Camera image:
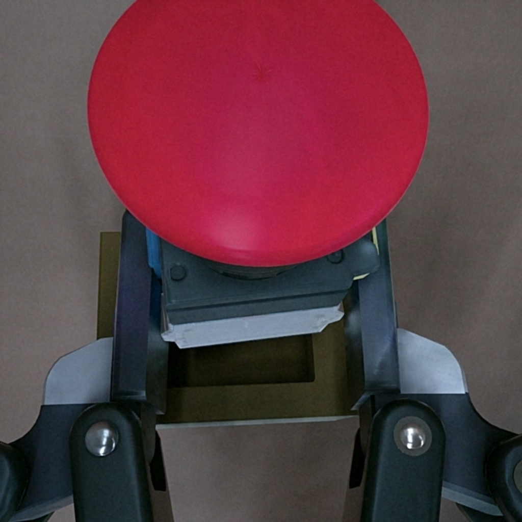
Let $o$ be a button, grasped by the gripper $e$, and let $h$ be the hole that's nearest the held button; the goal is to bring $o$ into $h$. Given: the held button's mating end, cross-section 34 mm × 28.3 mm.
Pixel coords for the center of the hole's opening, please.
[236, 319]
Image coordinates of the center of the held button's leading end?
[243, 282]
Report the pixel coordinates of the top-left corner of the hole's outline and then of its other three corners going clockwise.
[159, 259], [306, 257], [315, 382], [159, 388]
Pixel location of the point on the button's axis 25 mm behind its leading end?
[246, 246]
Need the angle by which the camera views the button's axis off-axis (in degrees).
16
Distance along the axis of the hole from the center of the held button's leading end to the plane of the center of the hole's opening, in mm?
Hard to tell when looking along the axis: about 4 to 20 mm. A look from the side would help.
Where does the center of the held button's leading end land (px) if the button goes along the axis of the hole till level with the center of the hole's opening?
[239, 297]
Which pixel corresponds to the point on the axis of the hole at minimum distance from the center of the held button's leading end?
[239, 306]
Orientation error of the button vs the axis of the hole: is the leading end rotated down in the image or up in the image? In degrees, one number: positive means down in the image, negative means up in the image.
1
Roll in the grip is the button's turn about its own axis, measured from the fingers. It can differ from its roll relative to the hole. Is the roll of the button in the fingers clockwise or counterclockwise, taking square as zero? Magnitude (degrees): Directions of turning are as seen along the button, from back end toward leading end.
7 degrees counterclockwise
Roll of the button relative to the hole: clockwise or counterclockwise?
Counterclockwise
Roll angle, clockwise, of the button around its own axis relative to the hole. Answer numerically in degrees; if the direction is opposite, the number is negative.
-5
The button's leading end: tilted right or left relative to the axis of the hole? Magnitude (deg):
2 degrees right
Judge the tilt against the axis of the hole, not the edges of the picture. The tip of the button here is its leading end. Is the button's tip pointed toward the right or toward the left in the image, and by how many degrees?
Toward the right, 2°
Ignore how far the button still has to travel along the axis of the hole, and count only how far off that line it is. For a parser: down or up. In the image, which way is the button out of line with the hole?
up
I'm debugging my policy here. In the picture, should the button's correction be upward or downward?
Downward
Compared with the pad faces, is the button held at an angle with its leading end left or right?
Left
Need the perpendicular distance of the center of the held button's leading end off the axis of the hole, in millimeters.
5.8
